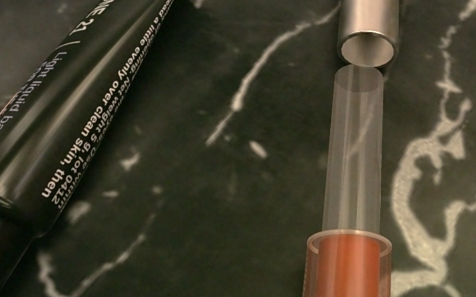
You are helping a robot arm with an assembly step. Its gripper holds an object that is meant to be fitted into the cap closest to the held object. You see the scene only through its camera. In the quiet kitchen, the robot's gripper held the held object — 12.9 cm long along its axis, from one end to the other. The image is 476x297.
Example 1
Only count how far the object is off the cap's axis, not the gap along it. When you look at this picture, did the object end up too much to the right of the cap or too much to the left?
left
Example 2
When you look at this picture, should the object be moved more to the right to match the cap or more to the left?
right
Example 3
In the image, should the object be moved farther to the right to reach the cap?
Yes
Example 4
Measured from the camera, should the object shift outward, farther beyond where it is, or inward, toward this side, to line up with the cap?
Outward
